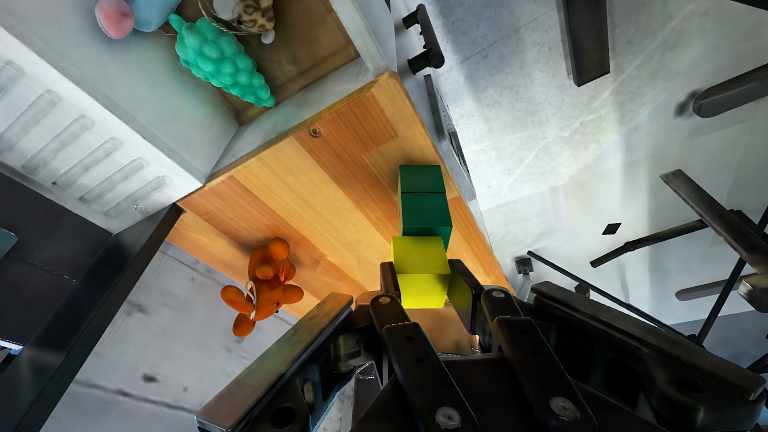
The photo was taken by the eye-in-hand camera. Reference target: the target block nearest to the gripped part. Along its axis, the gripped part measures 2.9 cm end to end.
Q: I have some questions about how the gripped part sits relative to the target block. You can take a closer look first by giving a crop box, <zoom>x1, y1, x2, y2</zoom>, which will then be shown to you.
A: <zoom>360, 180, 490, 310</zoom>
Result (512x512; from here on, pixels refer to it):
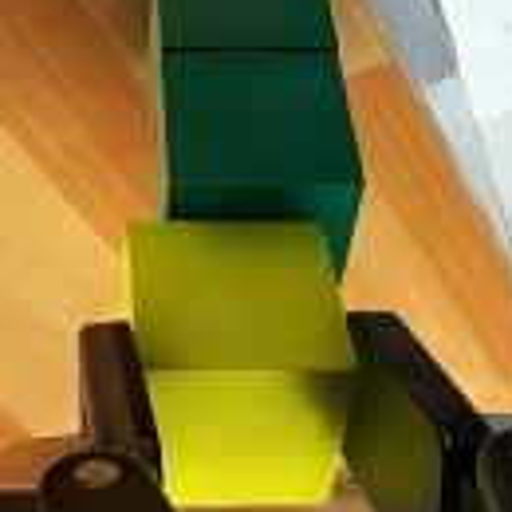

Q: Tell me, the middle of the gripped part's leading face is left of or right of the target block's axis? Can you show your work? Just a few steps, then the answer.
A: Leading end at (215, 290), target block at (257, 247)
Gap along the axis ≈ 4.2 mm
Pushed straight on, it lands at (213, 269)
Its miss has a component of 46.8 px left
Scale that way ≈ 6.46 px/mm
Offset = 46.8 / 6.46 = 7.2 mm
Answer: left

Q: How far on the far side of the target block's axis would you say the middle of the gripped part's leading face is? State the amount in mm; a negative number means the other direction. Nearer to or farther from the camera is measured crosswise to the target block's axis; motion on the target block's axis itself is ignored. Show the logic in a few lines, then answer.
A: Leading end at (215, 290), target block at (257, 247)
Gap along the axis ≈ 4.2 mm
Pushed straight on, it lands at (213, 269)
Its miss has a component of 17.4 px away from the camera
Scale that way ≈ 4.01 px/mm
Offset = 17.4 / 4.01 = 4.3 mm
Answer: +4.3

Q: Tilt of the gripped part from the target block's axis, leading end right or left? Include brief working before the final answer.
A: Leading end at (215, 290)
20 mm back along its center line: (230, 389)
If it were straight, that would be at (225, 402)
The difference has a component of 6.7 px right
At about 7.04 px/mm, that's 6.7 / 7.04 = 1.0 mm
Its tail end leans asin(1.0 / 20) = 3° that way, so its leading end points left
Answer: left

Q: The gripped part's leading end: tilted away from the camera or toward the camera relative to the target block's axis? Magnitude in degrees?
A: 9° away

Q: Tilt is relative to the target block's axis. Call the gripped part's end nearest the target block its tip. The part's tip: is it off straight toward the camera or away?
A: Away, by 9°.

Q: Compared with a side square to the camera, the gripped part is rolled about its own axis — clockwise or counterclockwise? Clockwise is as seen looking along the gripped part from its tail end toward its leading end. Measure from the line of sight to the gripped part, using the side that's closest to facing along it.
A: clockwise

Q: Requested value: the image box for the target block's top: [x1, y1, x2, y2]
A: [158, 183, 368, 304]

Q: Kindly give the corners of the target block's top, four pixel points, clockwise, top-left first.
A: (167, 183), (368, 183), (338, 304), (158, 304)

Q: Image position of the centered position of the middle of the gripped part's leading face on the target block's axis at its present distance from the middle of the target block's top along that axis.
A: (260, 269)
